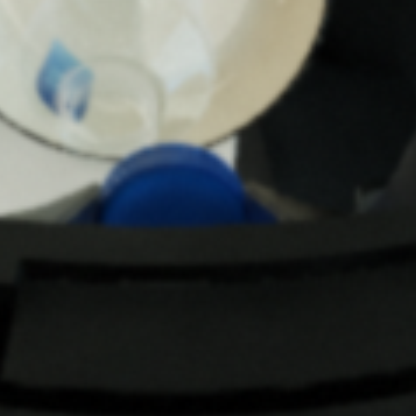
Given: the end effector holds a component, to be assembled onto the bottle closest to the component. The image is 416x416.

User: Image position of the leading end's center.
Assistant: [171, 206]
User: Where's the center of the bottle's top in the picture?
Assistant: [106, 132]
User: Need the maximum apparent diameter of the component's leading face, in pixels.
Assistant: 146
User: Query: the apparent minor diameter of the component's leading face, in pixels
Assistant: 124
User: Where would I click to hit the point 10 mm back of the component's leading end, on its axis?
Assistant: [172, 223]
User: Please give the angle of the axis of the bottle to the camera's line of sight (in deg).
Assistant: 32
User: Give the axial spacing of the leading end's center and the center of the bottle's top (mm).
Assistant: 35
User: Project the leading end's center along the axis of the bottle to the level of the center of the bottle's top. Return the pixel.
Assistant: [170, 129]
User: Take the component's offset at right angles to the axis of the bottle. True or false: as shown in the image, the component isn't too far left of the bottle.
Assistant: True
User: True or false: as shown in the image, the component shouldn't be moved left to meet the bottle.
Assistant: False
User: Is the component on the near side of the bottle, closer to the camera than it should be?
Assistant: Yes
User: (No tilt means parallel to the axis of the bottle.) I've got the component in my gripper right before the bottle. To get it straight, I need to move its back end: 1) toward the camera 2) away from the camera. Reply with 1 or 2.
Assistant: 2
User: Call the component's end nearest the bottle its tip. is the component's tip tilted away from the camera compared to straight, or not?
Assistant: yes
